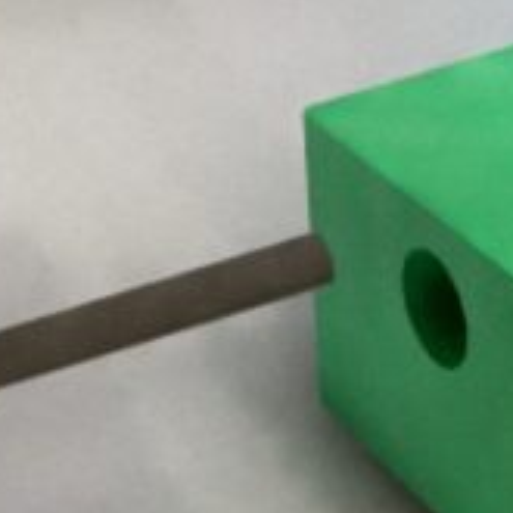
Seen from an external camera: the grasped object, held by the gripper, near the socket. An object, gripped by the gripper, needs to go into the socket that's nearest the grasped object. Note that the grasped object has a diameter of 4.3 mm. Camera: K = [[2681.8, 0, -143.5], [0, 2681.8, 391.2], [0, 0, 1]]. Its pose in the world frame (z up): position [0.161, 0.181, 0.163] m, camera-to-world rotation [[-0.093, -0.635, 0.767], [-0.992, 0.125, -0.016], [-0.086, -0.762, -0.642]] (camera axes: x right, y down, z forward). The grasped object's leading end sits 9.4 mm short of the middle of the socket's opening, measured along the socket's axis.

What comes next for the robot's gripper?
Swing the object's rear end 6° to the near side, pivoting on its leading end. Move the object 6.5 mm toward the bottom of the picture and 3.8 mm to the far side. Then push it straight in.
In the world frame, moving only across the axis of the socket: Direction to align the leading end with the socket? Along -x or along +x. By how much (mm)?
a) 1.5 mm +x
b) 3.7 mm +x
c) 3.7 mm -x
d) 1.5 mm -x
d
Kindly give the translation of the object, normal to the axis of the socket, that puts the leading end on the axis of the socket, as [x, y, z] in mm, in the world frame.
[-1.5, -0.4, -7.4]
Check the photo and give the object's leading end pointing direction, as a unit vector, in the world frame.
[0.19, -0.98, 0.07]
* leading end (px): (322, 258)
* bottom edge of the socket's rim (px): (454, 370)
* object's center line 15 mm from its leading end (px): (142, 314)
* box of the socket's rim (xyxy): [401, 247, 467, 369]
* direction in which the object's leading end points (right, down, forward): [0.95, -0.30, 0.12]
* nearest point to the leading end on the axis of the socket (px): (329, 342)
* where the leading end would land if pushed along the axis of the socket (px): (429, 224)
